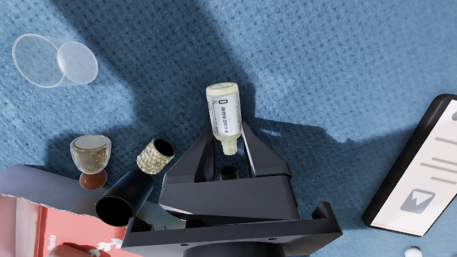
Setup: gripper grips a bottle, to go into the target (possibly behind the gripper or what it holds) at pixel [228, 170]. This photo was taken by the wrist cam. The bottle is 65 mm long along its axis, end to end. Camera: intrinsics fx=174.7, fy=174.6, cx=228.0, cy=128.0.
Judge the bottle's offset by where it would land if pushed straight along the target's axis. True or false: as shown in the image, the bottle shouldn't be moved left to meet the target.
False
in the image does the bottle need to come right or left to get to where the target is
left
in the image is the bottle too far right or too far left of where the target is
too far right
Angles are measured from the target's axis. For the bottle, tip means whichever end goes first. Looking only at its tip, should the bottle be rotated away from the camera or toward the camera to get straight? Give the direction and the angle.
Toward the camera, 7°
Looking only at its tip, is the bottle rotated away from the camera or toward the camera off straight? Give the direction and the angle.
Away from the camera, 7°
